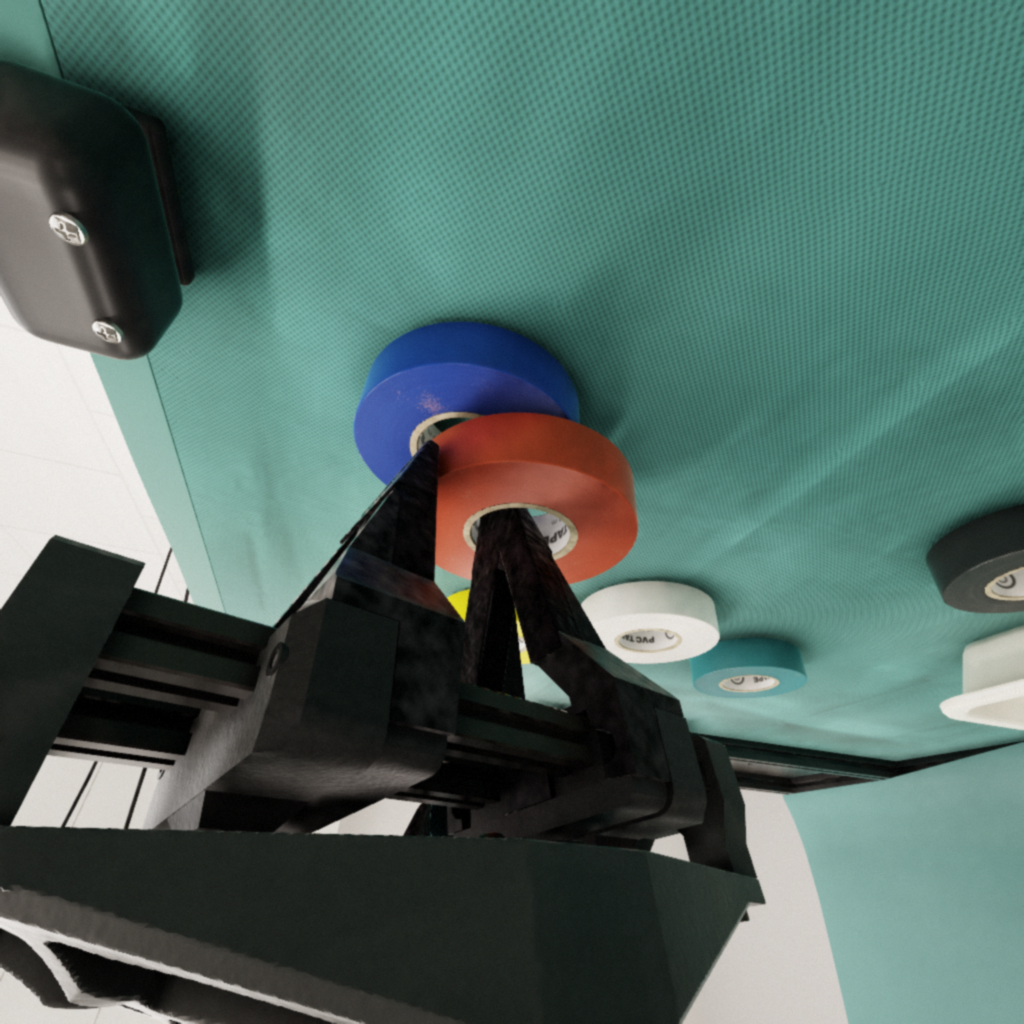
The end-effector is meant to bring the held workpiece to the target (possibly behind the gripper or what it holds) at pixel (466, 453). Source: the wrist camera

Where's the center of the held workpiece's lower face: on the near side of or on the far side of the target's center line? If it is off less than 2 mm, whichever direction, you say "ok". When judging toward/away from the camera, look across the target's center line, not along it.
Far side
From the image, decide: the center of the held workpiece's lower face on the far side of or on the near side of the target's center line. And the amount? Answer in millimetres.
13 mm to the far side
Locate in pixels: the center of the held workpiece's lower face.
[522, 490]
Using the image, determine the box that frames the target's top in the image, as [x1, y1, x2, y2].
[352, 362, 580, 517]
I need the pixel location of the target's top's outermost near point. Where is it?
[469, 363]
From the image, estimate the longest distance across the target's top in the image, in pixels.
229
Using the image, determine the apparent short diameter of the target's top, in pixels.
151
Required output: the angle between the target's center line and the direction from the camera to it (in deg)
49
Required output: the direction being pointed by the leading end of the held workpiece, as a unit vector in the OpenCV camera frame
[0.05, -0.82, 0.57]
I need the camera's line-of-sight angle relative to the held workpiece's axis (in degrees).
53
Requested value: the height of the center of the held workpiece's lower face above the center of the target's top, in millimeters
2
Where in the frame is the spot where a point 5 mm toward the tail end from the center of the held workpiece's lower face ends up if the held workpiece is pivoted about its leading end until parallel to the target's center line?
[521, 502]
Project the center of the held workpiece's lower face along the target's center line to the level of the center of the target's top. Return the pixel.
[522, 485]
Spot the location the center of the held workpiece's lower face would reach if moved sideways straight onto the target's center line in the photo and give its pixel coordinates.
[466, 459]
